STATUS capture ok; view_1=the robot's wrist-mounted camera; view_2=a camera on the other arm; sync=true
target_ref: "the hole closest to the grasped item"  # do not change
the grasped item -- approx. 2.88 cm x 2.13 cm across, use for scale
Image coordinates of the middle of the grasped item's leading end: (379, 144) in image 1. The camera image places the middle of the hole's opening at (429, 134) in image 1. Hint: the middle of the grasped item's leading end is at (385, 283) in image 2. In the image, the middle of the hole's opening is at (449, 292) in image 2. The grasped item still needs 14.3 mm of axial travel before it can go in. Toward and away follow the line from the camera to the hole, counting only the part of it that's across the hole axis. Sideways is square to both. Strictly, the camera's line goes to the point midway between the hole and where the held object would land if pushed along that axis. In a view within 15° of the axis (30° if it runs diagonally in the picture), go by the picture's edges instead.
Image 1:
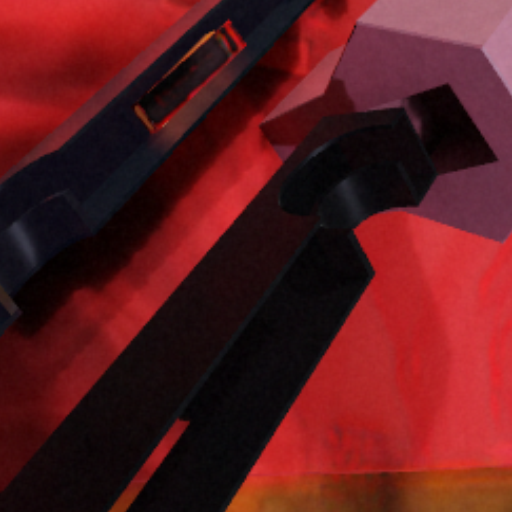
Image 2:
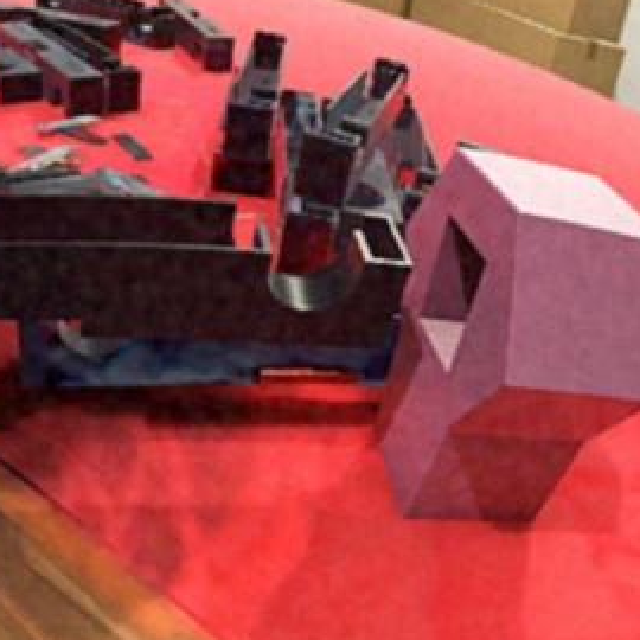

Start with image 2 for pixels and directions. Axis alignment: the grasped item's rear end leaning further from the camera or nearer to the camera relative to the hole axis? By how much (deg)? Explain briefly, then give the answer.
If it were straight, the grasped item would be seen about 69° from end-on
It's seen about 68° from end-on
Its rear end leans 69 - 68 = 1° nearer to the camera, so its leading end points further from the camera
Answer: nearer, 1°
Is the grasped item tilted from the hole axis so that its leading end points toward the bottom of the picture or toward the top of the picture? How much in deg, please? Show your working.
Leading end at (385, 283)
50 mm back along its center line: (196, 269)
If it were straight, that would be at (195, 268)
The difference has a component of 0.3 px toward the bottom of the picture
At about 3.97 px/mm, that's 0.3 / 3.97 = 0.1 mm
Its rear end leans asin(0.1 / 50) = 0° that way
Answer: 0°
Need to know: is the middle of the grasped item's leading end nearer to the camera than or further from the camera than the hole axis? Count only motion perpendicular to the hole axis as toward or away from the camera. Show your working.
Image 2: leading end at (385, 283), hole at (449, 292)
Image 1: leading end at (379, 144), hole at (429, 134)
Let g be the gap along the axis, d the offset away from image 2's camera, and s the offset downward in image 2
s ≈ -0.5 mm
In image 2 it looks 16.9 mm out along the axis: 0.9 g + 0.43 d = 16.9
In image 1 it looks -9.3 mm across the axis (right is positive): -1.0 d + 0.04 s = -9.3
Solving: g = 14.3 mm, d = 9.3 mm
Answer: further
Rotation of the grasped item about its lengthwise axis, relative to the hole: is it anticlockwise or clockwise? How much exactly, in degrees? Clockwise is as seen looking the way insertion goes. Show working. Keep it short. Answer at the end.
Across its leading end, its midline runs from (370, 322) to (401, 239)
Matched to the hole, that would run from (373, 328) to (398, 234)
So it's rolled about 9° clockwise
Answer: clockwise, 9°
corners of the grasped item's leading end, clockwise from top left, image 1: (323, 116), (403, 106), (438, 174), (356, 179)
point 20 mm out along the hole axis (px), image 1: (396, 180)
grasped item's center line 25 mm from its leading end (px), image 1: (332, 207)
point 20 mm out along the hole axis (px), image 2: (377, 284)
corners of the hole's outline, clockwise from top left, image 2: (449, 213), (486, 261), (447, 373), (418, 317)
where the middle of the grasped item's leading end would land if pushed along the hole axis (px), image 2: (435, 288)
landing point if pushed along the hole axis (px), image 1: (403, 113)
